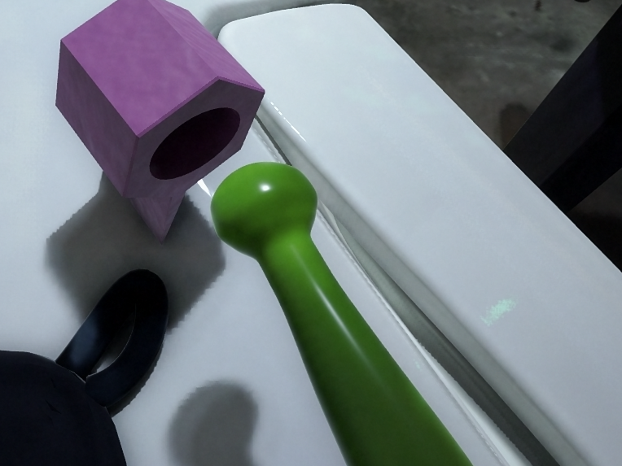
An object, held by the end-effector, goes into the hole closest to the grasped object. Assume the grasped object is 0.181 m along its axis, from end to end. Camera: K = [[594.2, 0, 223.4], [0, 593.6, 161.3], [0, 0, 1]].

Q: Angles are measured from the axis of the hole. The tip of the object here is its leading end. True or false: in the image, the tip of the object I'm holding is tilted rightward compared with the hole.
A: True

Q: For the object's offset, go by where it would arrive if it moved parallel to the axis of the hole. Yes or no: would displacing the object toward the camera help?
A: No

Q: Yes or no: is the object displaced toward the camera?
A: Yes

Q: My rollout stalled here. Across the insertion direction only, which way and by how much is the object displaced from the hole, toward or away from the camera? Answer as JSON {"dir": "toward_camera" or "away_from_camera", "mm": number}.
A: {"dir": "toward_camera", "mm": 11.9}
